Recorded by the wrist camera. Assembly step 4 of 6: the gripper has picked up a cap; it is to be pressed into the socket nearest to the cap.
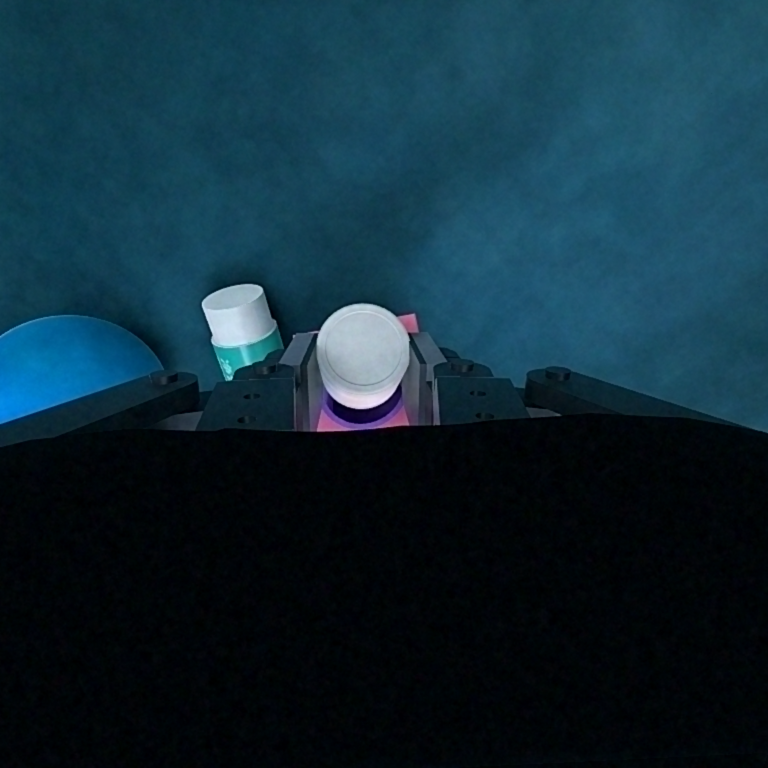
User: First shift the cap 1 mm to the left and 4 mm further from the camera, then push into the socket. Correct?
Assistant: Not yet. That move goes the wrong way. Tilt the cap's back end 5° to the left and 17° further from the camera, pivoting on its leading end. Move the cap 1 mm to the left and 4 mm nearer to the camera. Then guide it straight in.
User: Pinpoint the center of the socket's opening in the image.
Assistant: (362, 385)
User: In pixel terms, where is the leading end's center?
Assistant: (361, 369)
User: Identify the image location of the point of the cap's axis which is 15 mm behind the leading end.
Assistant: (362, 357)
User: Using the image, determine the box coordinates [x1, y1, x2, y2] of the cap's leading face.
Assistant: [320, 331, 400, 409]
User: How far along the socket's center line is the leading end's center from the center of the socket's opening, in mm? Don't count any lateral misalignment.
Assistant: 4 mm
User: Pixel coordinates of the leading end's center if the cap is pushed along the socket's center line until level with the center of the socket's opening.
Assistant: (363, 375)
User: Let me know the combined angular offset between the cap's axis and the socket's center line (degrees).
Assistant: 18
